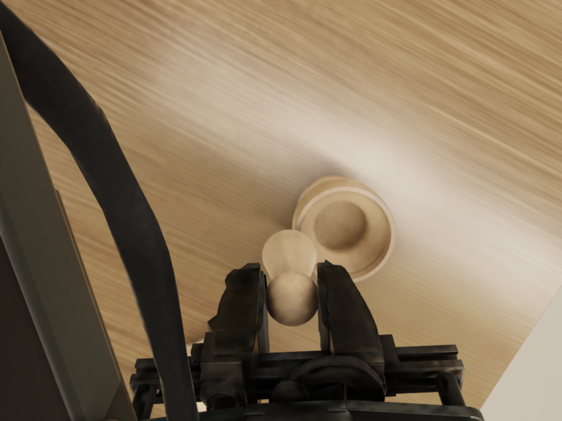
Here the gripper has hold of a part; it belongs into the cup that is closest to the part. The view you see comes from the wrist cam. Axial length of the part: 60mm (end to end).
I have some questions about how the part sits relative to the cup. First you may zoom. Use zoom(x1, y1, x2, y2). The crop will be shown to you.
zoom(110, 91, 440, 421)
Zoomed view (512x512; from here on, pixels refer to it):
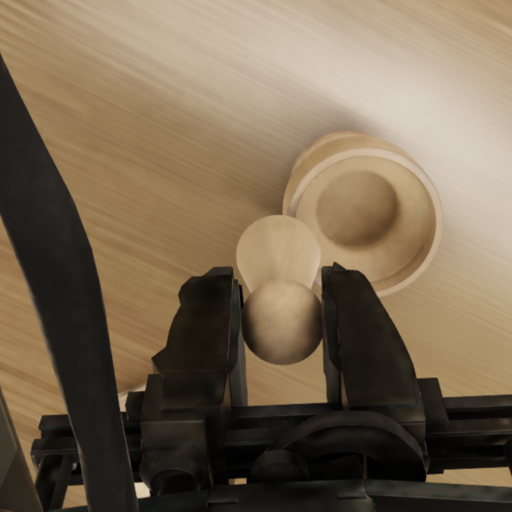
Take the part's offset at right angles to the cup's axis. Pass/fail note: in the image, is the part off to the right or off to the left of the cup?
Off to the left
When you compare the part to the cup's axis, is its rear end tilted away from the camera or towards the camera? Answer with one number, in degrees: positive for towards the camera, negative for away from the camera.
-1
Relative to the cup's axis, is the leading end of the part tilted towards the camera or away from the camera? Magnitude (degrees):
Towards, 1°
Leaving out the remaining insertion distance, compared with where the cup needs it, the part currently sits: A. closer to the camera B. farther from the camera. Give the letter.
B
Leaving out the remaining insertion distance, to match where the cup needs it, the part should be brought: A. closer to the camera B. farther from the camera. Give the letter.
A
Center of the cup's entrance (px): [365, 225]
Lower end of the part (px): [278, 255]
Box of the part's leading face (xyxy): [236, 214, 320, 294]
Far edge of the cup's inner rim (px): [380, 290]
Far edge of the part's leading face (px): [288, 293]
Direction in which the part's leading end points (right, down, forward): [-0.01, -0.23, 0.97]
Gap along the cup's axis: 5.2 mm
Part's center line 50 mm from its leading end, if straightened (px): [281, 318]
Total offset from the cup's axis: 27.3 mm
